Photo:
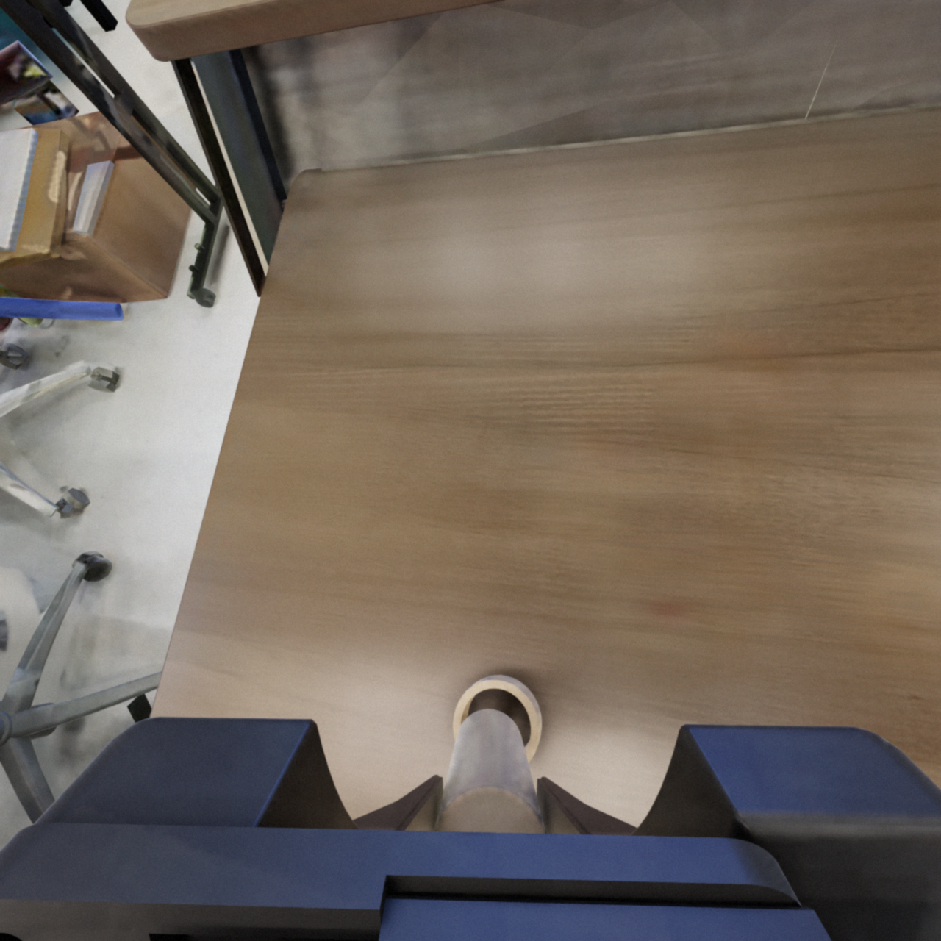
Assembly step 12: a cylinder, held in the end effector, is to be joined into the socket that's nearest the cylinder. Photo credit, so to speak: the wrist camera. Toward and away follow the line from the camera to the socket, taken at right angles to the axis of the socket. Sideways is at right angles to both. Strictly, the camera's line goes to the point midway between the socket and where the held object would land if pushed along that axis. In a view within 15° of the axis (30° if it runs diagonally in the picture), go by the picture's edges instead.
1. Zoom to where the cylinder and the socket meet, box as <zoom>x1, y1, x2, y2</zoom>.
<zoom>350, 670, 550, 870</zoom>
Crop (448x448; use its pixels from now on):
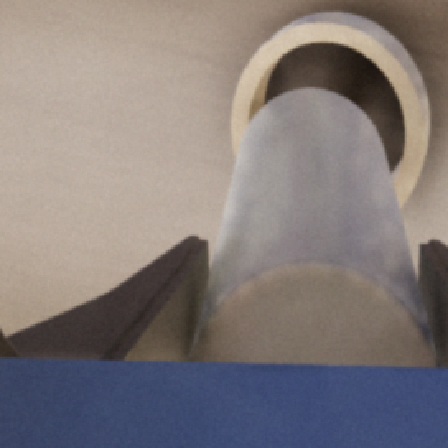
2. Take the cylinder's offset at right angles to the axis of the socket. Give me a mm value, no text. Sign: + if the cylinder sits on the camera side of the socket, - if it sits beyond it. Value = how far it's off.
-4
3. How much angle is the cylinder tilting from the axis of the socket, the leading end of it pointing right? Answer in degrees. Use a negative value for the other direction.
-9
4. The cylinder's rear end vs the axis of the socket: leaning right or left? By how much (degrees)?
Right, 9°
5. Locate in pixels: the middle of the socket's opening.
(325, 128)
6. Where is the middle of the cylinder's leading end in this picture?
(311, 170)
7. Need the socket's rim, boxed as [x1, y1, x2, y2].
[249, 42, 405, 217]
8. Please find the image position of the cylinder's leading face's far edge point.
(269, 241)
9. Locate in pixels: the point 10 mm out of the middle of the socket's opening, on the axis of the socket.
(317, 141)
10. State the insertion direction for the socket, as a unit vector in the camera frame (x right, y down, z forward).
[0.21, 0.27, 0.94]
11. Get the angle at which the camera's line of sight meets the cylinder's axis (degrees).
15°
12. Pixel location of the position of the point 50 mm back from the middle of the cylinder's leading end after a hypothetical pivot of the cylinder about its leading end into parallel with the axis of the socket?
(252, 270)
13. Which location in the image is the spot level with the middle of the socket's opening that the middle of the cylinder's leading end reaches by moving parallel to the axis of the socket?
(322, 152)
